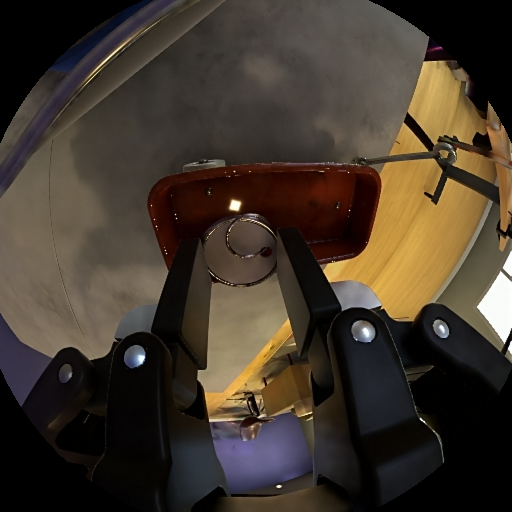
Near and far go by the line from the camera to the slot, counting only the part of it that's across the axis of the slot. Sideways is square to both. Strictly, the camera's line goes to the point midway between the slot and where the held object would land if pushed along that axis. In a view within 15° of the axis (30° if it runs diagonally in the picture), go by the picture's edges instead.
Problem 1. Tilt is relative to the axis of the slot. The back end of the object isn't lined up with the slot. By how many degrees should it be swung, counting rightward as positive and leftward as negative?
+5°
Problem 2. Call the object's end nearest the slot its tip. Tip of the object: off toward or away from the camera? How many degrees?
Away, 3°
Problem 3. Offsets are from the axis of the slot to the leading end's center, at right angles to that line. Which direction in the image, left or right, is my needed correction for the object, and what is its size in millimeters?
Right, 18.2 mm
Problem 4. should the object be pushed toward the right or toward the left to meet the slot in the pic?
toward the right
